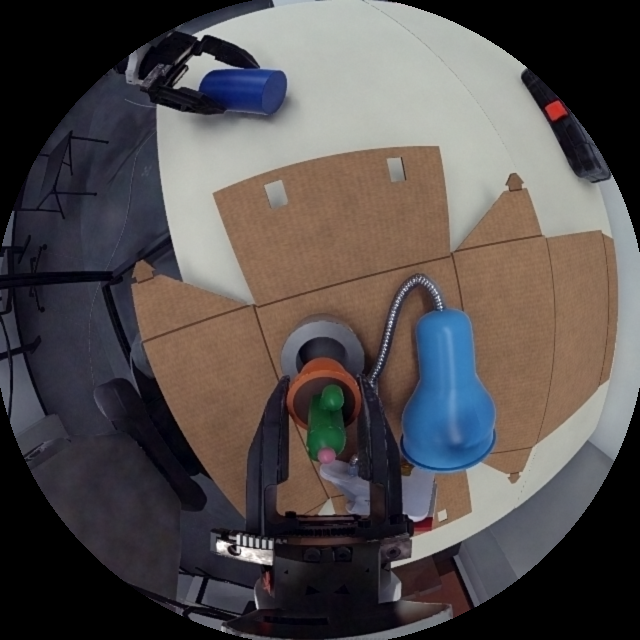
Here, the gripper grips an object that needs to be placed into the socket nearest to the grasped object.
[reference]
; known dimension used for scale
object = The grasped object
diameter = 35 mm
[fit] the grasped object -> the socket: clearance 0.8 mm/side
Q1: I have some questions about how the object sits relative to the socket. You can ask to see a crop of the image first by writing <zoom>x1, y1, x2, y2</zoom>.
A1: <zoom>240, 280, 470, 510</zoom>
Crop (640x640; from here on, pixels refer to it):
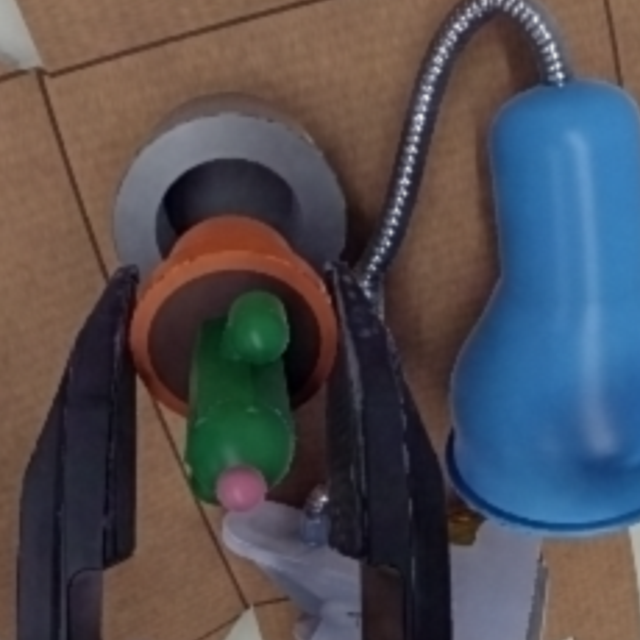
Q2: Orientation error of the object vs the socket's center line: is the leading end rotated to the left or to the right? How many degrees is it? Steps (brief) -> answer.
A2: Leading end at [231, 276]
50 mm back along its center line: [238, 424]
If it were straight, that would be at [236, 421]
The difference has a component of 1.3 px to the right
At about 7.37 px/mm, that's 1.3 / 7.37 = 0.2 mm
Its back end leans asin(0.2 / 50) = 0° that way
So: 0°
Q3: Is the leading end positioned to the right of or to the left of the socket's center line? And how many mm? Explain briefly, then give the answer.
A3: Leading end at [231, 276], socket at [229, 230]
Gap along the axis ≈ 23.8 mm
Pushed straight in, it lands at [229, 236]
Its miss has a component of 0.1 px to the right
Scale that way ≈ 4.11 px/mm
Offset = 0.1 / 4.11 = 0.0 mm
So: 0.0 mm
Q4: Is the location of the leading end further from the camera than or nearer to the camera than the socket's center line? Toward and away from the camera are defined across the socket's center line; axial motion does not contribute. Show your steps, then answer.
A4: Leading end at [231, 276], socket at [229, 230]
Gap along the axis ≈ 23.8 mm
Pushed straight in, it lands at [229, 236]
Its miss has a component of 6.2 px further from the camera
Scale that way ≈ 3.83 px/mm
Offset = 6.2 / 3.83 = 1.6 mm
So: Further
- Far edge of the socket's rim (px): [232, 297]
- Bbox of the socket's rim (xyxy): [155, 157, 304, 297]
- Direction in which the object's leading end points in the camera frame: [-0.01, -0.17, 0.99]
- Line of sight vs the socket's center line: 20°
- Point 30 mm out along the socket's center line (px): [231, 281]
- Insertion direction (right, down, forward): [0.00, -0.15, 0.99]
